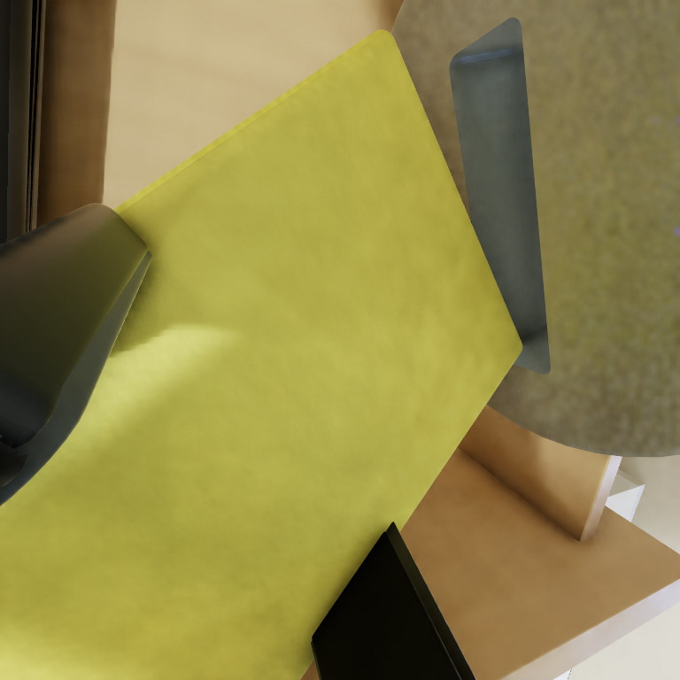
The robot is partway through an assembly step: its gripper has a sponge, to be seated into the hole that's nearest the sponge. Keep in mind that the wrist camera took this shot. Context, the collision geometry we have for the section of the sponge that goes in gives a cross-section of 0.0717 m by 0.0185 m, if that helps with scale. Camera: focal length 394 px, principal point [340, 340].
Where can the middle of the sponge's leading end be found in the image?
[440, 224]
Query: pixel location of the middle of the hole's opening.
[502, 224]
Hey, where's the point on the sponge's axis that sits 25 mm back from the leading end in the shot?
[369, 302]
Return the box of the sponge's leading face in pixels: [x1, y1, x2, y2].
[328, 19, 529, 347]
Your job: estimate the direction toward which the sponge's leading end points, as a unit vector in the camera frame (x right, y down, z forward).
[0.63, -0.69, 0.35]
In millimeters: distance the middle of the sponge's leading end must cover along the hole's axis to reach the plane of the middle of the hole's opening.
15.1 mm
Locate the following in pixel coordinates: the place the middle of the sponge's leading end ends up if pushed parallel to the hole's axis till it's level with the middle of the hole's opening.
[493, 206]
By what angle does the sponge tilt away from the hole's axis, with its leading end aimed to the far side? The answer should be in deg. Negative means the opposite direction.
7
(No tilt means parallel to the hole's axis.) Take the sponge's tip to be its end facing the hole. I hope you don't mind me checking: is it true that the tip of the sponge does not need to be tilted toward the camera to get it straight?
No
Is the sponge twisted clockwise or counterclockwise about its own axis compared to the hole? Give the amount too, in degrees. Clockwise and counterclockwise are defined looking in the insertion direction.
1 degree clockwise
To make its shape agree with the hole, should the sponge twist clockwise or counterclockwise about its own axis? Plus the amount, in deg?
1 degree counterclockwise
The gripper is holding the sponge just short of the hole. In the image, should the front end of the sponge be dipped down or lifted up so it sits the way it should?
down
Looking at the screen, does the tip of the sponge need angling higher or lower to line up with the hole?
Lower
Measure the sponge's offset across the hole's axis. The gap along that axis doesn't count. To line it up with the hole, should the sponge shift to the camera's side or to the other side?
the camera's side
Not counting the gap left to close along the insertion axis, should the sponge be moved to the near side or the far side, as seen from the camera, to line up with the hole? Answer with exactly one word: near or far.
near
